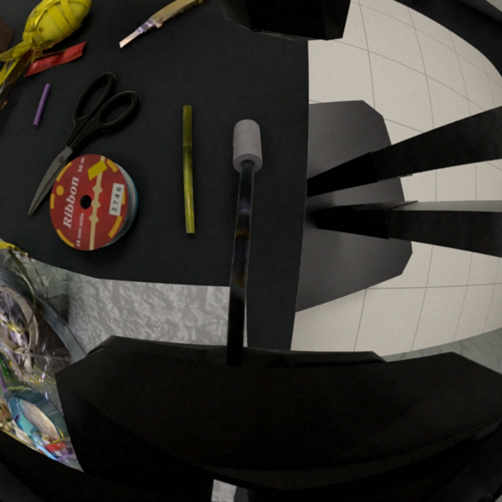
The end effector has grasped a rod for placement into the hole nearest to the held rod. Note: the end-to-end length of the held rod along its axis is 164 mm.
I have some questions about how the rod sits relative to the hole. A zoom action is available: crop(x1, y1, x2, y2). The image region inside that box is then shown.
crop(190, 140, 290, 240)
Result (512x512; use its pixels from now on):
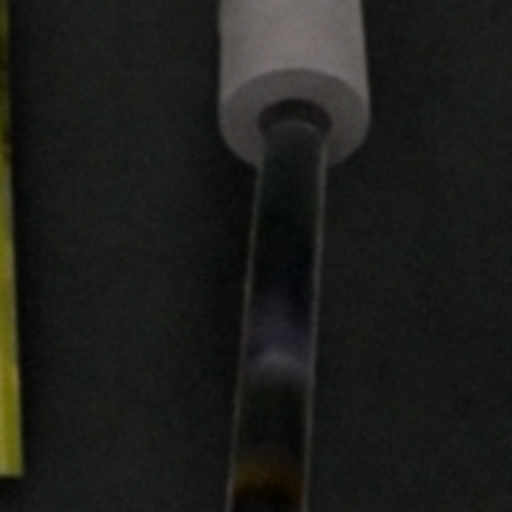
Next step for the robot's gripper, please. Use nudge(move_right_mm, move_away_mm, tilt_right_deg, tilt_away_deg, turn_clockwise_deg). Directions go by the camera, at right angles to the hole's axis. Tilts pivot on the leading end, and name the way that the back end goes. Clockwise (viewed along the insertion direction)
nudge(0.1, -0.5, 4, -3, 0)
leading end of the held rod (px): (294, 134)
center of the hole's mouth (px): (294, 122)
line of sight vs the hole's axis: 43°
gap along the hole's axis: 2 mm
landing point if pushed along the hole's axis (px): (294, 125)
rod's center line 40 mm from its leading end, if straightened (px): (301, 404)
